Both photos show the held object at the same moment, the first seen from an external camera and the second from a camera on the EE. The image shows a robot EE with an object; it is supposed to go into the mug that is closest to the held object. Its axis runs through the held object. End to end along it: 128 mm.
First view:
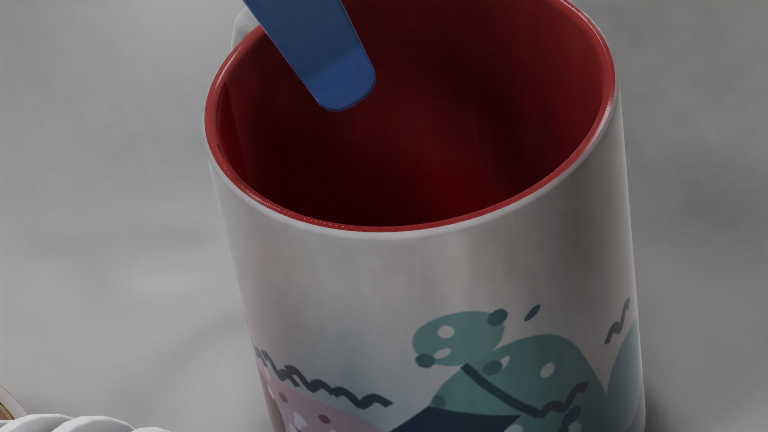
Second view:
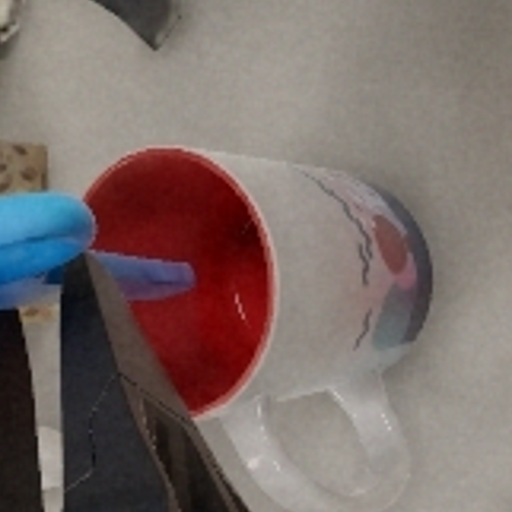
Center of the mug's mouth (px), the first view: (408, 92)
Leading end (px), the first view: (353, 98)
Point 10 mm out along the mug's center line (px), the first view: (402, 52)
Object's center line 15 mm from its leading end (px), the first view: (321, 45)
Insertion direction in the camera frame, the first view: [0.13, 0.74, 0.66]
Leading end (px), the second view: (179, 281)
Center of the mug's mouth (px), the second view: (152, 284)
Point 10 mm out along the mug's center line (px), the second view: (129, 284)
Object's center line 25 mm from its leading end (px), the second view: (141, 281)
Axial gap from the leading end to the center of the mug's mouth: 0.7 mm
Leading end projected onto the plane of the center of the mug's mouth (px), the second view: (181, 281)
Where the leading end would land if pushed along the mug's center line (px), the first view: (353, 101)
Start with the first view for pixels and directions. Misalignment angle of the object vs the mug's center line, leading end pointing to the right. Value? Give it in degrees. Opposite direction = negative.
17
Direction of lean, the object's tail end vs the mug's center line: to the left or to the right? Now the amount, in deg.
Left, 17°
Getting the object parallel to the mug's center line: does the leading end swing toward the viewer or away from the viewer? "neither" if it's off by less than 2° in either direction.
neither
